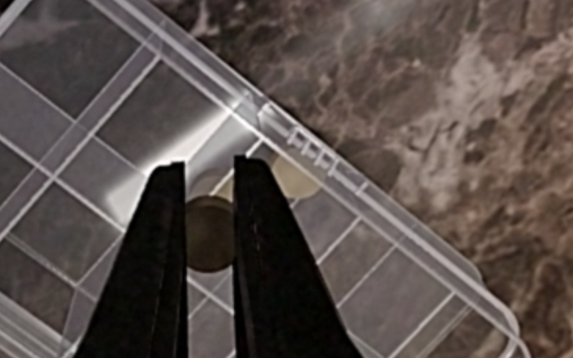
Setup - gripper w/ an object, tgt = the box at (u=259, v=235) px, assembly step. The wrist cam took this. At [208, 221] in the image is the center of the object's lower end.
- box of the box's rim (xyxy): [159, 140, 358, 326]
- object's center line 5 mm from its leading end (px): [208, 242]
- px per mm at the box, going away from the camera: 4.8
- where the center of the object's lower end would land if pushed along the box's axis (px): [207, 186]
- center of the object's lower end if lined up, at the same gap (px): [264, 275]
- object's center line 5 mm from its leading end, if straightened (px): [208, 243]

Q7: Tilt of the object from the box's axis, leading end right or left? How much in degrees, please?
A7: 0 deg

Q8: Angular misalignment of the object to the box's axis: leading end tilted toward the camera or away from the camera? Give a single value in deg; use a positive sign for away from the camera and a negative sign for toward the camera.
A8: 1

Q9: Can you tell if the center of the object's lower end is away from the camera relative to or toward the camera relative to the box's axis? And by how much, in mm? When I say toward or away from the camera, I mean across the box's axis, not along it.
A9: toward, 11.0 mm

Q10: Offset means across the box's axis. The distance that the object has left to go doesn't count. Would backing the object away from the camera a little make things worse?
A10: No
